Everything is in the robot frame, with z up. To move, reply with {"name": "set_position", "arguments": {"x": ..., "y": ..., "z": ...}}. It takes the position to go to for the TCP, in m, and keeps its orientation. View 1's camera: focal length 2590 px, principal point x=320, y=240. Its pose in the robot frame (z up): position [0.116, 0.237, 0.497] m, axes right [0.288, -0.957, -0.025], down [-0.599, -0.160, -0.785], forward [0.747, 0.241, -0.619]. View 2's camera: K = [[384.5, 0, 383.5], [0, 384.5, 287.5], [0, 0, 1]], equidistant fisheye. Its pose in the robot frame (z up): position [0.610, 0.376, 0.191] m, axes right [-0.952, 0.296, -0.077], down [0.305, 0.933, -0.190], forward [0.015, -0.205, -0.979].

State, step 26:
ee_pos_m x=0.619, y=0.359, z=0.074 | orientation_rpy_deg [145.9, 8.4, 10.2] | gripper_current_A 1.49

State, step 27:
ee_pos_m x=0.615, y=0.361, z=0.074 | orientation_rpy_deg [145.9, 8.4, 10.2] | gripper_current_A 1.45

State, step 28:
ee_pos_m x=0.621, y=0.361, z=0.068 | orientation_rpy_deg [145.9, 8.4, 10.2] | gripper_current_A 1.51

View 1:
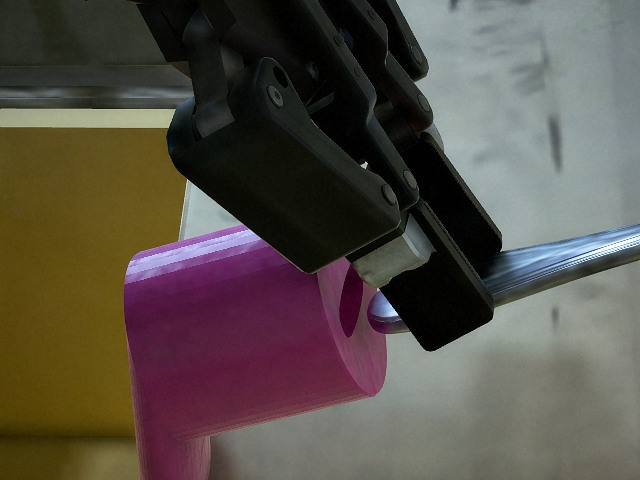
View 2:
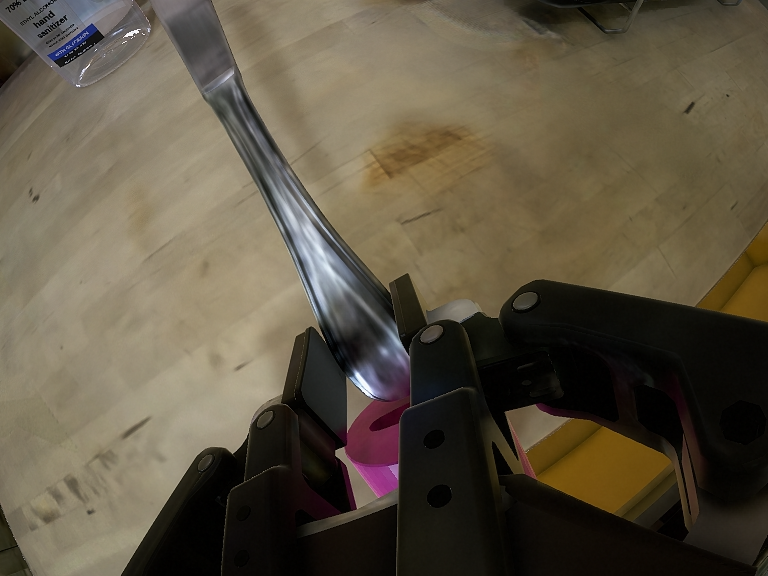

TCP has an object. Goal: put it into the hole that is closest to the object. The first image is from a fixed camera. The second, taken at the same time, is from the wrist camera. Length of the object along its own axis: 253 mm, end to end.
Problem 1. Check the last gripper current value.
1.51 A
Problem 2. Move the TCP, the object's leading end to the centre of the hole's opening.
{"name": "set_position", "arguments": {"x": 0.620, "y": 0.365, "z": 0.073}}
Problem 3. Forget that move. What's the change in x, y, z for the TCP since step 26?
x=0.002, y=0.002, z=-0.006
